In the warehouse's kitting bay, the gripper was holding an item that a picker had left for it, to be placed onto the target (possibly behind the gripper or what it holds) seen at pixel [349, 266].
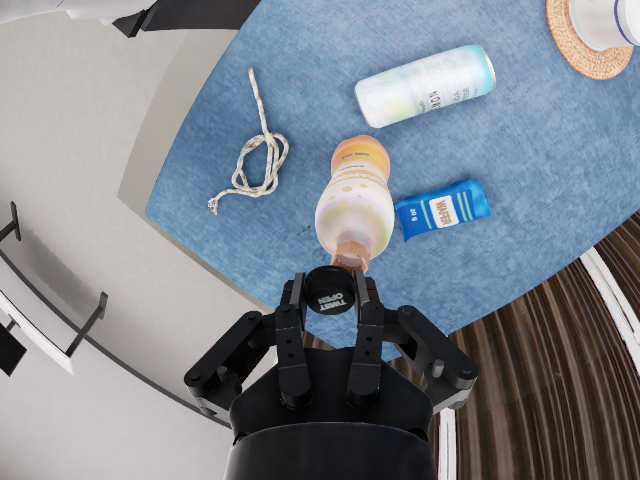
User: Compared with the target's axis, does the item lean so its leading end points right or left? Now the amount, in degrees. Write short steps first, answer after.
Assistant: Leading end at [329, 282]
10 mm back along its center line: [329, 293]
If it were straight, that would be at [327, 292]
The difference has a component of 2.8 px right
At about 1.55 px/mm, that's 2.8 / 1.55 = 1.8 mm
Its tail end leans asin(1.8 / 10) = 10° that way, so its leading end points left
=> left, 10°
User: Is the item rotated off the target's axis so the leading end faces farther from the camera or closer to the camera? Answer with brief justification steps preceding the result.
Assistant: If it were straight, the item would be seen about 46° from end-on
It's seen about 50° from end-on
Its tail end leans 50 - 46 = 4° farther from the camera, so its leading end points closer to the camera
=> closer
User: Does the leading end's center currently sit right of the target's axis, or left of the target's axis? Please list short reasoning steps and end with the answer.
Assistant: Leading end at [329, 282], target at [349, 266]
Gap along the axis ≈ 19.1 mm
Pushed straight on, it lands at [333, 263]
Its miss has a component of 16.0 px left
Scale that way ≈ 1.4 px/mm
Offset = 16.0 / 1.4 = 11.4 mm
=> left
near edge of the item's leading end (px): [332, 265]
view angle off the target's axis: 42°
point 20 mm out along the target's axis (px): [346, 286]
